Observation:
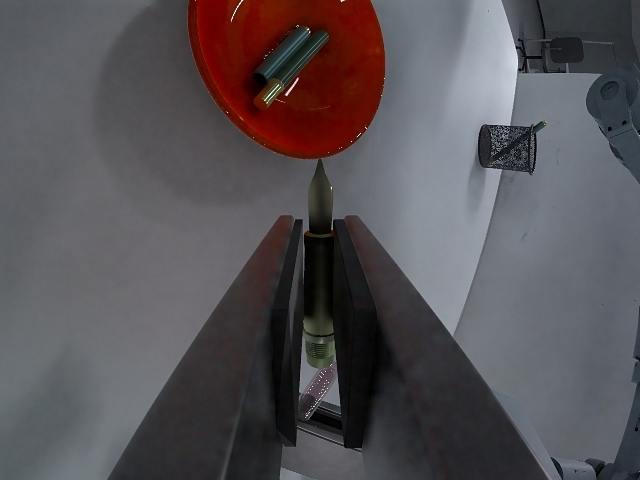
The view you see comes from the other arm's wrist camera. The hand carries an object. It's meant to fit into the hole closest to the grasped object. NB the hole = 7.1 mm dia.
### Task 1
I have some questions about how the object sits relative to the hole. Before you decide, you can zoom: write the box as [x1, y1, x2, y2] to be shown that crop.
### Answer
[260, 310, 380, 430]
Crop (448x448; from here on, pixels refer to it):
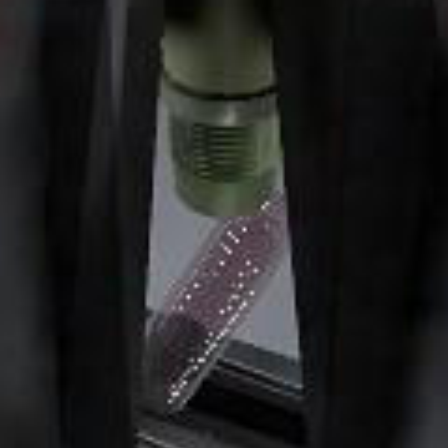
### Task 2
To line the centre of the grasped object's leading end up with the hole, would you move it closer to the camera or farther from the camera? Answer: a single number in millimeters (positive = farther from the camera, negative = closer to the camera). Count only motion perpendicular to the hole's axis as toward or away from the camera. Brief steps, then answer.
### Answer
Leading end at (271, 208), hole at (224, 190)
Gap along the axis ≈ 5.6 mm
Pushed straight in, it lands at (272, 158)
Its miss has a component of 32.9 px farther from the camera
Scale that way ≈ 6.81 px/mm
Offset = 32.9 / 6.81 = 4.8 mm
Answer: -4.8
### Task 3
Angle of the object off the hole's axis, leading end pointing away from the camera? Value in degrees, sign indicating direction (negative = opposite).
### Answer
-4
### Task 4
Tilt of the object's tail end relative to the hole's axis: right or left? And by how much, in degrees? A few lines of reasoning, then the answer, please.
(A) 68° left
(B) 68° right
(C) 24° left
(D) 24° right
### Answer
Leading end at (271, 208)
20 mm back along its center line: (182, 340)
If it were straight, that would be at (266, 363)
The difference has a component of 84.4 px left
At about 10.24 px/mm, that's 84.4 / 10.24 = 8.2 mm
Its tail end leans asin(8.2 / 20) = 24° that way, so its leading end points right
Answer: C
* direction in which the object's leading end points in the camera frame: [0.41, -0.85, -0.32]
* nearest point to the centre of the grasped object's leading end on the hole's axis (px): (224, 241)
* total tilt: 25°
